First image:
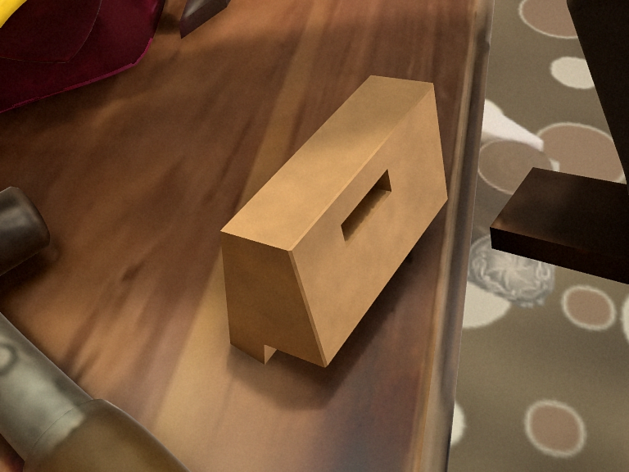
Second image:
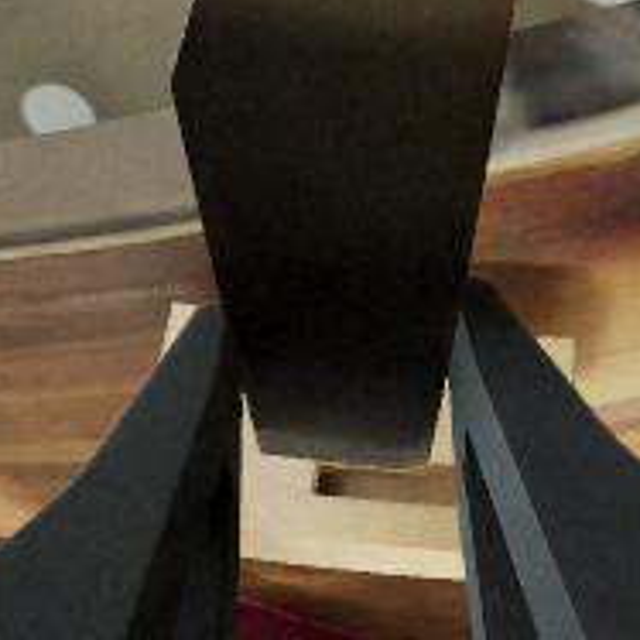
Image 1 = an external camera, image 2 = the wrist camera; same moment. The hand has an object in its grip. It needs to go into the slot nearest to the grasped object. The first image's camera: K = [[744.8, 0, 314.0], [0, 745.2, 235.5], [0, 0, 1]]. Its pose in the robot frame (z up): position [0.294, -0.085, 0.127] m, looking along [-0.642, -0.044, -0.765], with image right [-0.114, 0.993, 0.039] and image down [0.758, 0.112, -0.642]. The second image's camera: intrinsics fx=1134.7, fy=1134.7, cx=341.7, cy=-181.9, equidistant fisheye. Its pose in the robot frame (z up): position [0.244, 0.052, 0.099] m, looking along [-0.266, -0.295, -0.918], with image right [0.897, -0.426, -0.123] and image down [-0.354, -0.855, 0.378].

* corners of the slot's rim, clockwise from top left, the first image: [387, 168], [391, 191], [346, 248], [340, 225]
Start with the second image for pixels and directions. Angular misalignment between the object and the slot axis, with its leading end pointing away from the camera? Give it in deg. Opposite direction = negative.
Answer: 0
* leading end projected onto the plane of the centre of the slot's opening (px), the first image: [372, 177]
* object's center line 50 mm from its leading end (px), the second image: [343, 264]
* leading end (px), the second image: [346, 442]
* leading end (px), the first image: [511, 206]
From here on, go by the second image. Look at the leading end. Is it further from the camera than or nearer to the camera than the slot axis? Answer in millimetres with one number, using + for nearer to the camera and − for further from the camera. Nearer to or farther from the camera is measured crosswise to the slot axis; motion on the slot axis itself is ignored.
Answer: +5.2
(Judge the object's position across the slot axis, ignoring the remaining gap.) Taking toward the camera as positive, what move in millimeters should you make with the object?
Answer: -5.2 mm
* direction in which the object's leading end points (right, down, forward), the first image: [-0.80, -0.23, 0.55]
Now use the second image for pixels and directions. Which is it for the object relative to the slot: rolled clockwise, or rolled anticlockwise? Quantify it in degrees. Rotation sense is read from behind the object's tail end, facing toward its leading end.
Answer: anticlockwise, 1 degree
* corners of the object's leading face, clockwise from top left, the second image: [266, 412], [430, 428], [427, 471], [260, 455]
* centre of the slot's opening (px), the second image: [384, 480]
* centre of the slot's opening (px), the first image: [367, 207]
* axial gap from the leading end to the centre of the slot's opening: 34.2 mm
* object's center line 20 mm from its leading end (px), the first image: [608, 228]
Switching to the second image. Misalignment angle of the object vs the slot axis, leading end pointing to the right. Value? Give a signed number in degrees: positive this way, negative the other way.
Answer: -1
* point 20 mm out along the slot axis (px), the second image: [385, 439]
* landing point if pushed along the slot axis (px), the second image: [352, 512]
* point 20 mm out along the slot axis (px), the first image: [444, 225]
